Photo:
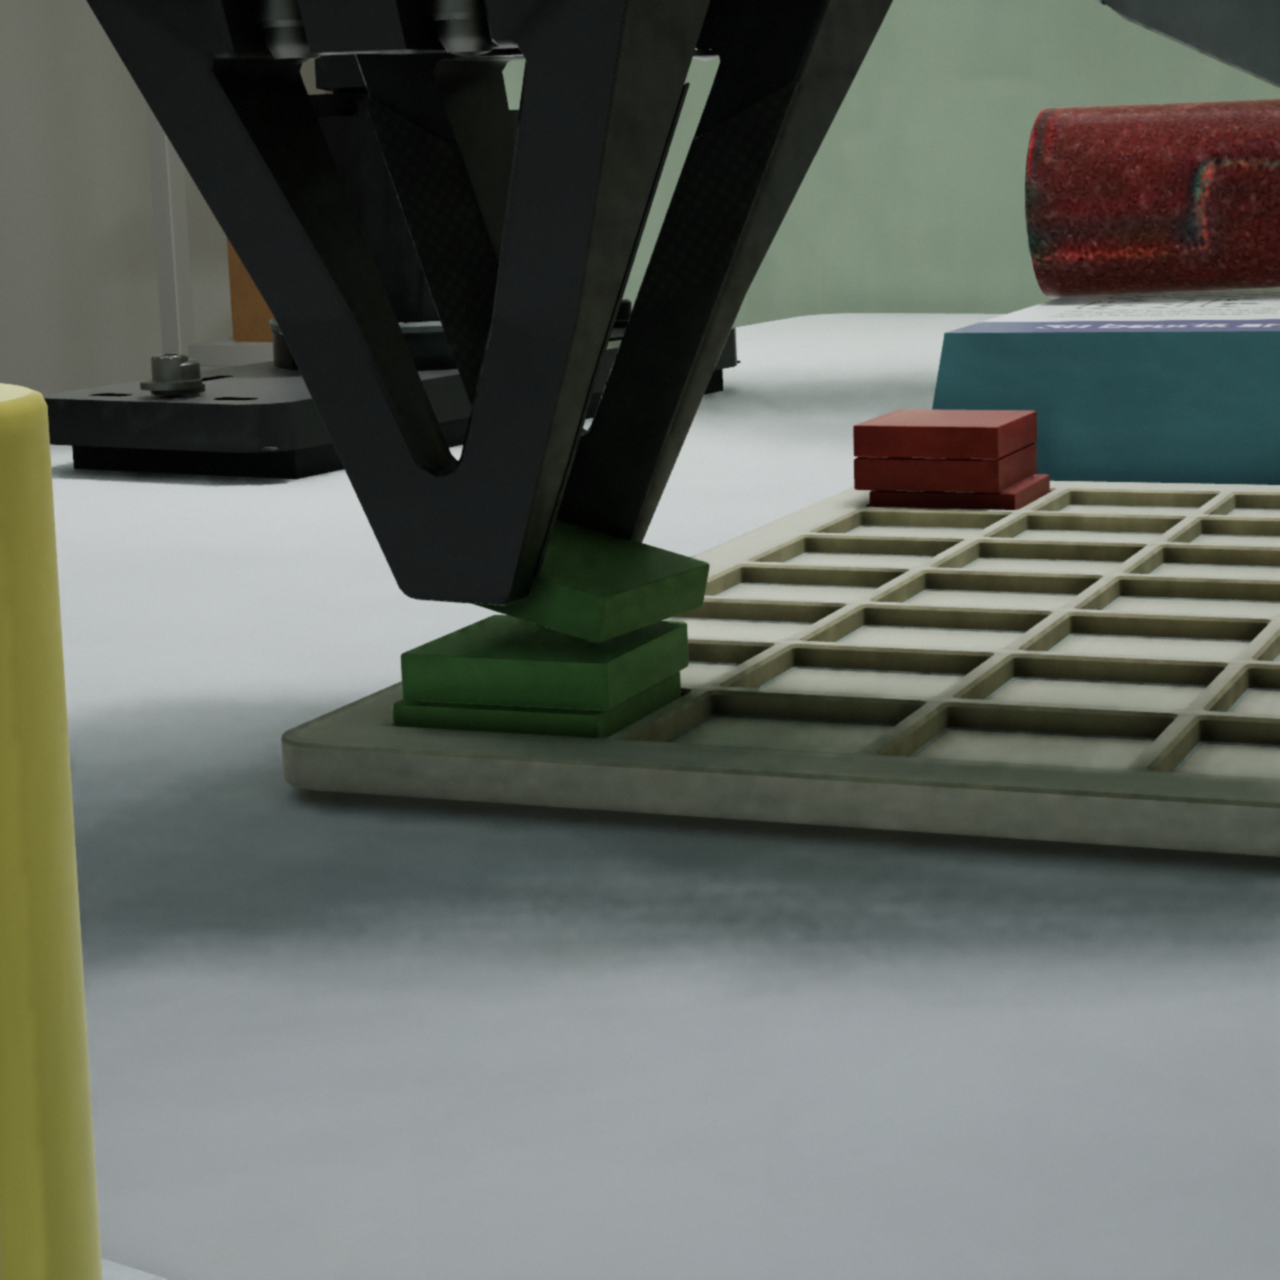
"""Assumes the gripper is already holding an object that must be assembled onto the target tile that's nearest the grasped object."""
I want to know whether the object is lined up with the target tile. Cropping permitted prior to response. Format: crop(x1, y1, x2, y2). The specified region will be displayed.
crop(300, 210, 910, 820)
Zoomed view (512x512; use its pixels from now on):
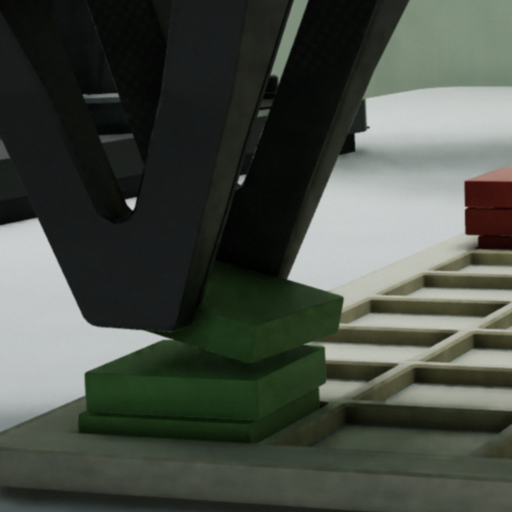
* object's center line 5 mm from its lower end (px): (222, 288)
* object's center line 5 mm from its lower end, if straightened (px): (215, 287)

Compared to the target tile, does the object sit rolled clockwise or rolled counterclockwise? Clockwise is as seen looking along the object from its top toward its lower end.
clockwise

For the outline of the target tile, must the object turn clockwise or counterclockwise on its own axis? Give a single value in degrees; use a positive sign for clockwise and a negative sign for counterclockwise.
-7

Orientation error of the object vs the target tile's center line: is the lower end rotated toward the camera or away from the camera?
away

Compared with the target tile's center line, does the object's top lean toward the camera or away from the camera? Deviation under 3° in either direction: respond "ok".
toward

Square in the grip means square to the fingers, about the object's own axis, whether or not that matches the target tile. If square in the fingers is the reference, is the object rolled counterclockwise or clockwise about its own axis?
clockwise
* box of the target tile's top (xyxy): [81, 338, 327, 380]
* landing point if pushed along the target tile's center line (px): (218, 354)

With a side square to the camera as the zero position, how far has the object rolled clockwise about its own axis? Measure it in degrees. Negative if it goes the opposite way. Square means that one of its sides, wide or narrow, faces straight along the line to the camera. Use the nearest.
29
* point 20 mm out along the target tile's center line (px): (200, 212)
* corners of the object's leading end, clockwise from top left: (89, 314), (187, 286), (339, 333), (249, 364)
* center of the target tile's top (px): (207, 358)

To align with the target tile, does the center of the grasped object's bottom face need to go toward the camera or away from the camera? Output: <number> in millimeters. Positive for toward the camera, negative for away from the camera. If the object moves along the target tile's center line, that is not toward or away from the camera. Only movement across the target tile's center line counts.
2

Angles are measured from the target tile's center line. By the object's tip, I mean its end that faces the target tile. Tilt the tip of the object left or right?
Right

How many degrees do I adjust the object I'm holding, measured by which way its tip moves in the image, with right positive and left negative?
11°
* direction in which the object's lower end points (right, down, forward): [-0.16, 0.95, 0.28]
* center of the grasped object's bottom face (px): (216, 323)
